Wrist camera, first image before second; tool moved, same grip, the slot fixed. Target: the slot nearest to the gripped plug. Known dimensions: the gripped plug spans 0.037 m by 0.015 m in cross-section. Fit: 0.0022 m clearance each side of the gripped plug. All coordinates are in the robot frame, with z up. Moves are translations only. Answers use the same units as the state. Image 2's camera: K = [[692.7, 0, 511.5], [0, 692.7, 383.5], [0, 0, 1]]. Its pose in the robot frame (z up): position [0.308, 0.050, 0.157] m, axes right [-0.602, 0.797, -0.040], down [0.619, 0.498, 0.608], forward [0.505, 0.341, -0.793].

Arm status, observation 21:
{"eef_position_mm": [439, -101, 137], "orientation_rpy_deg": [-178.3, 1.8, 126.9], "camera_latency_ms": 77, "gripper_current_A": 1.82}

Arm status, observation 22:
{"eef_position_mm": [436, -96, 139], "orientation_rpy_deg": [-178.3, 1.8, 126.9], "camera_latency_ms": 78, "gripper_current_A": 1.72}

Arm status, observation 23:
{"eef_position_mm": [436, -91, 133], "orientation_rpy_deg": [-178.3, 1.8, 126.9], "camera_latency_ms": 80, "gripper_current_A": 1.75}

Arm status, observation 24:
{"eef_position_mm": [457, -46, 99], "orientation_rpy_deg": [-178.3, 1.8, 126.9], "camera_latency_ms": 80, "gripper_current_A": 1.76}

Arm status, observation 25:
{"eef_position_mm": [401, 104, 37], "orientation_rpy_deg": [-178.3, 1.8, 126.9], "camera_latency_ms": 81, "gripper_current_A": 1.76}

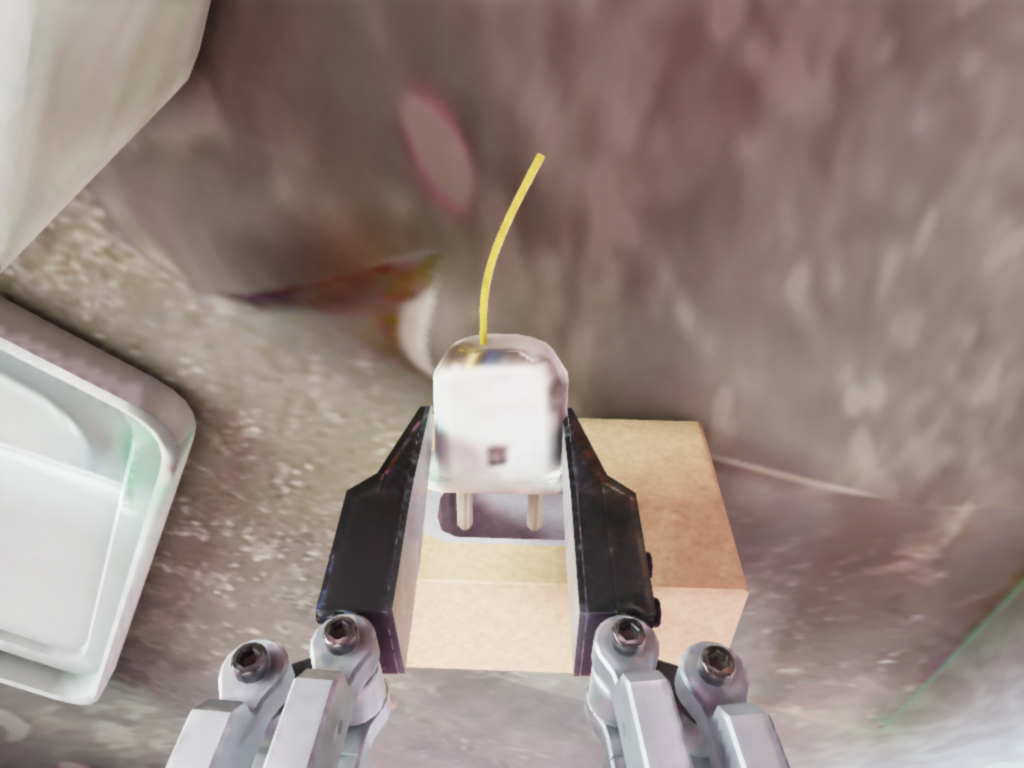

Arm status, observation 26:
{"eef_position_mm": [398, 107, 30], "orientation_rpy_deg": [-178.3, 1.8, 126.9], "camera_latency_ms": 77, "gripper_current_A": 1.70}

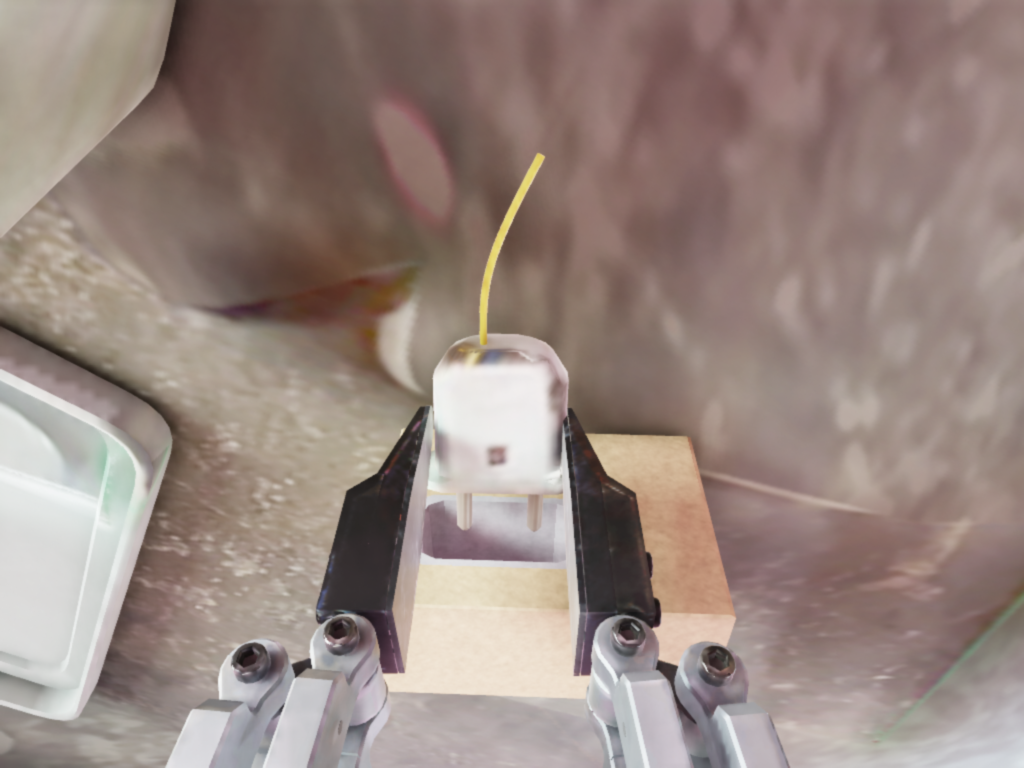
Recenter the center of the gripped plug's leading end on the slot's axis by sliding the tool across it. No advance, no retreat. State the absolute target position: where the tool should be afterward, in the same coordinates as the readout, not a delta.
[398, 107, 29]
